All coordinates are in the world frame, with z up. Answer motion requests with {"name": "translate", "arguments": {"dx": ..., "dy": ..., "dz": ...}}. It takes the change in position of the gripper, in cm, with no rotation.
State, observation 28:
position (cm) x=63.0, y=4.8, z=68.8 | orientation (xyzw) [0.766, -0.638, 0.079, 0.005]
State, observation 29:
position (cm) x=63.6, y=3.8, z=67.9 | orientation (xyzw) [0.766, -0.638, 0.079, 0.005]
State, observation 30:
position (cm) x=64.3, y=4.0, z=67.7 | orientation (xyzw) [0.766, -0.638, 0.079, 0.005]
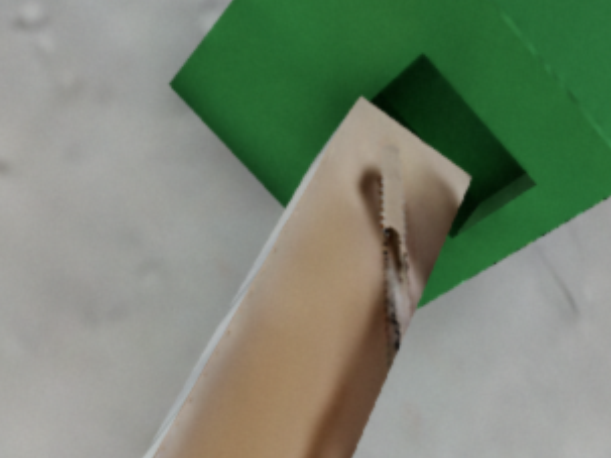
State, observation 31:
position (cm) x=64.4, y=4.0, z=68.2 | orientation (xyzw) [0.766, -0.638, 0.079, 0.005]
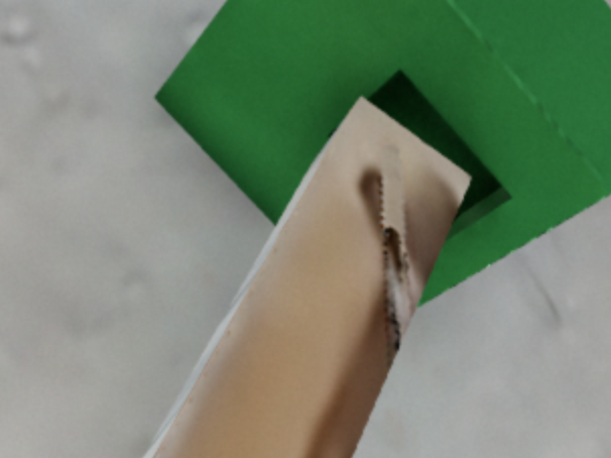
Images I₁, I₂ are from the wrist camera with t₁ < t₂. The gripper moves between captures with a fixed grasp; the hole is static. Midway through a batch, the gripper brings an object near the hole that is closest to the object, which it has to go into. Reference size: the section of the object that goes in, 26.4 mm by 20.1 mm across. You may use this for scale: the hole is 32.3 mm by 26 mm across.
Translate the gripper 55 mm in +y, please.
{"name": "translate", "arguments": {"dx": 0.0, "dy": 5.5, "dz": 0.0}}

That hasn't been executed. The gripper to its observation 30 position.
{"name": "translate", "arguments": {"dx": -0.1, "dy": 0.0, "dz": -0.5}}

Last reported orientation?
[0.766, -0.638, 0.079, 0.005]
